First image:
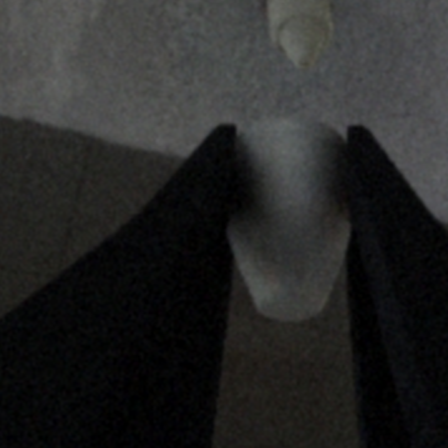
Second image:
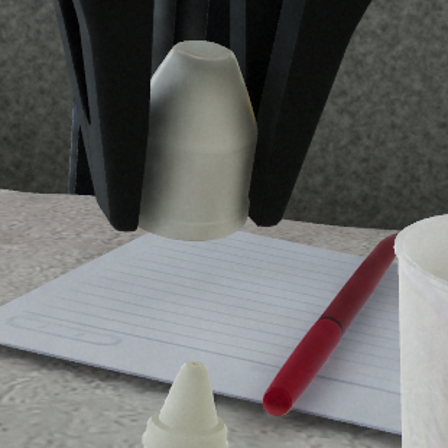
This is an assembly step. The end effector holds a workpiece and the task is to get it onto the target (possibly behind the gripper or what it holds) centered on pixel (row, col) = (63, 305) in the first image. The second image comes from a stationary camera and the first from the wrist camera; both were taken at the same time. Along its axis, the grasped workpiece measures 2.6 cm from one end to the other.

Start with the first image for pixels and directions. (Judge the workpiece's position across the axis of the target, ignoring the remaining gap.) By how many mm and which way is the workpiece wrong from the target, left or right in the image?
3.7 mm left
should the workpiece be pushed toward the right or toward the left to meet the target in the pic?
toward the right
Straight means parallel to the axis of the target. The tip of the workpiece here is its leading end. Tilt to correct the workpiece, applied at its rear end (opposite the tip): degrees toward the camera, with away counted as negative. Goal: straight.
12.9°
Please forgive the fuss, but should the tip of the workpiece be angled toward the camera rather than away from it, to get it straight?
No
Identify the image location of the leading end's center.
(288,151)
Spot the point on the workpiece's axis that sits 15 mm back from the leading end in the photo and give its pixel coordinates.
(289,237)
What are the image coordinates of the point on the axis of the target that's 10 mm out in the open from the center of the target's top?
(307,95)
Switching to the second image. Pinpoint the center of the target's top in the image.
(194,364)
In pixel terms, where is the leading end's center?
(183,209)
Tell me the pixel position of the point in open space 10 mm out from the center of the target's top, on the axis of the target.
(199,303)
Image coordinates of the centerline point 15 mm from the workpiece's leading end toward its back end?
(195,119)
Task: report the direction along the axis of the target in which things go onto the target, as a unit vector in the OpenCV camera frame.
[-0.11, 0.95, 0.29]
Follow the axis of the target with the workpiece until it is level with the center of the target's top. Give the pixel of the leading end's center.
(170,363)
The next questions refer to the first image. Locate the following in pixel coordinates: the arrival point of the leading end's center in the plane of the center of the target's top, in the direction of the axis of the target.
(286,62)
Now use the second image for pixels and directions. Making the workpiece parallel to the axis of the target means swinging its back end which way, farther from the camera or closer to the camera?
farther
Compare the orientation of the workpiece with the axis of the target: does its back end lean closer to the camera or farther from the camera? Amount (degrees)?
12.7° closer
